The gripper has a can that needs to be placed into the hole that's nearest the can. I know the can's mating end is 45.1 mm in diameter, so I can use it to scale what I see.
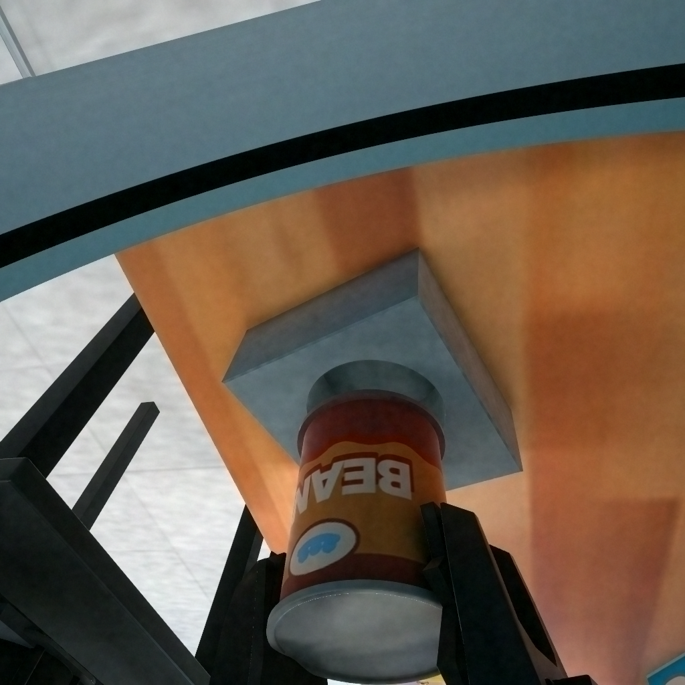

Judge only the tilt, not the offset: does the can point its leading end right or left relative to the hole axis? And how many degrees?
left, 5 deg
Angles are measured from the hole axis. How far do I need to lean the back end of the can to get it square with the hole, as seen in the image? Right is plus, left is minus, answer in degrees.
-5°
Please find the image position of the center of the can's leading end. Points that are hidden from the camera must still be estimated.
(370, 443)
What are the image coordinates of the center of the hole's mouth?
(375, 414)
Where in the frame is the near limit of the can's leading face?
(376, 389)
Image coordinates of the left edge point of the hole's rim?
(306, 406)
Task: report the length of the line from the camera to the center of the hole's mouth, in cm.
16.9 cm
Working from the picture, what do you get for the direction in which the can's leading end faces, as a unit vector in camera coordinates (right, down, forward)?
[0.05, -0.59, 0.80]
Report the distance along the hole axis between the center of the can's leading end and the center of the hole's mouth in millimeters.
12.9 mm
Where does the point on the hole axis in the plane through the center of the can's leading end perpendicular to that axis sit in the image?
(371, 443)
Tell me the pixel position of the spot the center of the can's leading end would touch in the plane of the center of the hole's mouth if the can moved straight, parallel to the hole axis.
(373, 414)
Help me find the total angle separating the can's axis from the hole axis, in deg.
5 deg
